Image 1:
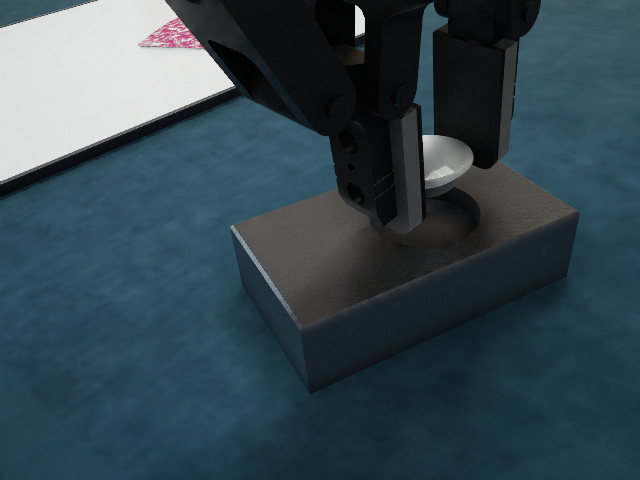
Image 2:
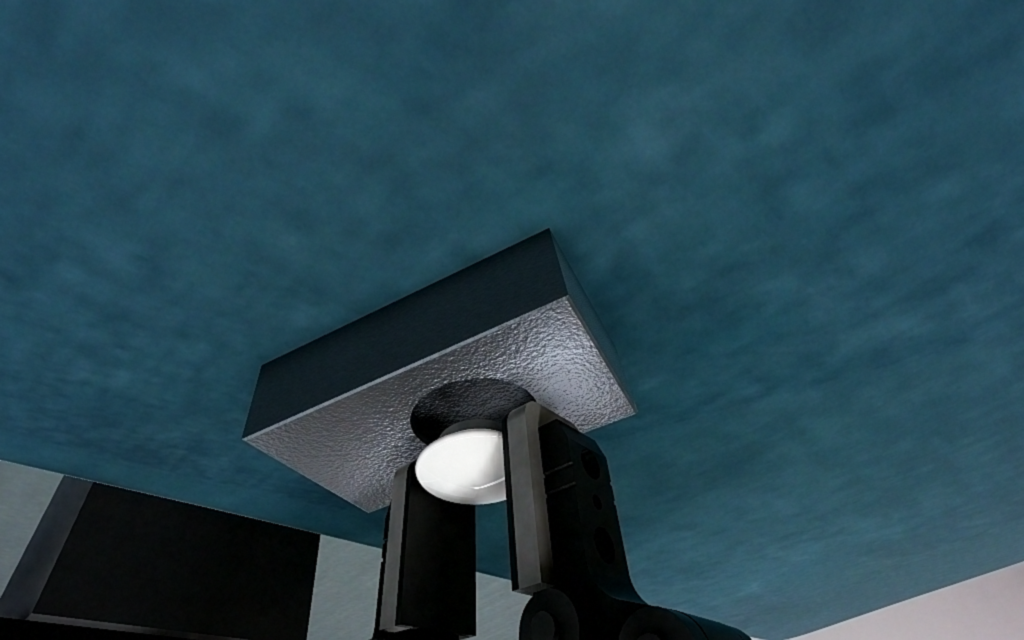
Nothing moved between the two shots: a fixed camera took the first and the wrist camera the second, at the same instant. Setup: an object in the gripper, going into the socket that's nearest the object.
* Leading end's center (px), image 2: (477, 444)
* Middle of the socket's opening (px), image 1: (423, 212)
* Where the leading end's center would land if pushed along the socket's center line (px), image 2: (474, 413)
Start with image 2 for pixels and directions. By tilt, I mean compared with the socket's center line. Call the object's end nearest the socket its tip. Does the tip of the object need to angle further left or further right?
Further left
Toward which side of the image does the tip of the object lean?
Right
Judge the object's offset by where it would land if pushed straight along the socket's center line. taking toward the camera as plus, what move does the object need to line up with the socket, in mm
-2.6 mm
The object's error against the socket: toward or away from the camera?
Toward
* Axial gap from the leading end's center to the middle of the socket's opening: 9.1 mm
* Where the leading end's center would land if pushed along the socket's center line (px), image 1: (422, 207)
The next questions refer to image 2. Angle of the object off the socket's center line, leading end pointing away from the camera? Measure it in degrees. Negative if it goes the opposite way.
+3
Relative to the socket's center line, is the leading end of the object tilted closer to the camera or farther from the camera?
Farther
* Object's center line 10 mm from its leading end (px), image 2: (478, 480)
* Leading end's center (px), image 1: (422, 181)
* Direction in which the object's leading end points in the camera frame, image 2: [-0.06, -0.66, 0.75]
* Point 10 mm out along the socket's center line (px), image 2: (478, 453)
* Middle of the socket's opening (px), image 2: (475, 419)
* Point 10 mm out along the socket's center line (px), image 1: (423, 183)
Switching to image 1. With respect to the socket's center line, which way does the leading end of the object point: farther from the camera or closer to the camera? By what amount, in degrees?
3° closer
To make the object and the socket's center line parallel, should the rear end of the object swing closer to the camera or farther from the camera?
Closer
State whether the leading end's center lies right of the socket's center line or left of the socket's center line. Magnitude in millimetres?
0.3 mm left
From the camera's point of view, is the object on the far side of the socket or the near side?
The far side
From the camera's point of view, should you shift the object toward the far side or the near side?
The near side
